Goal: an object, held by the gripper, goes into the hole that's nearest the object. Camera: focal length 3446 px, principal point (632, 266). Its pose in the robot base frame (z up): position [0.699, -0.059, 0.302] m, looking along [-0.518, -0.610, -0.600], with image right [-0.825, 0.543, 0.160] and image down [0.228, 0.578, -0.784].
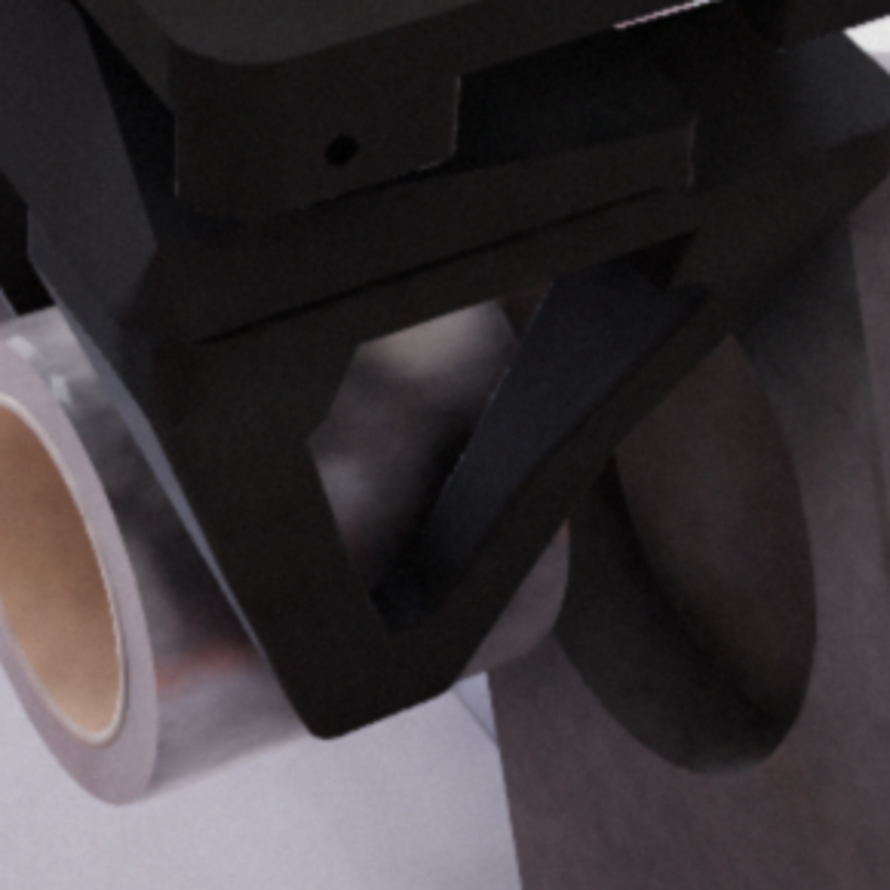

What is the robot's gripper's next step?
Swing the object's rear end 2° toward the top of the picture and 2° nearer to the camera, pivoting on its leading end. Move the object 11.7 mm toward the bottom of the picture and 27.1 mm nearer to the camera. Then push it straight in.
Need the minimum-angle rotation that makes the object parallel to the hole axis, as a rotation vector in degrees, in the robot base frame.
[0, -3, 0]
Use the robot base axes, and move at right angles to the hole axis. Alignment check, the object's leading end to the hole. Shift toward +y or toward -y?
+y
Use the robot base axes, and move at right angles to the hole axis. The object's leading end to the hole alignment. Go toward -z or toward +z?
+z
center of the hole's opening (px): (644, 503)
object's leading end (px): (446, 433)
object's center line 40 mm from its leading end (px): (71, 561)
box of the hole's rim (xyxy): [492, 225, 816, 775]
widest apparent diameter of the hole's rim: 567 px
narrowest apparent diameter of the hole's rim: 287 px
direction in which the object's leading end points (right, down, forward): [0.83, -0.27, 0.48]
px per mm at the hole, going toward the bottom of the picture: 11.0
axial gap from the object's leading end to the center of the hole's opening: 3.1 mm
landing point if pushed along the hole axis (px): (473, 425)
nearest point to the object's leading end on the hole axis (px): (615, 512)
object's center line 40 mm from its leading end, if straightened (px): (72, 544)
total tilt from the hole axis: 3°
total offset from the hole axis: 29.5 mm
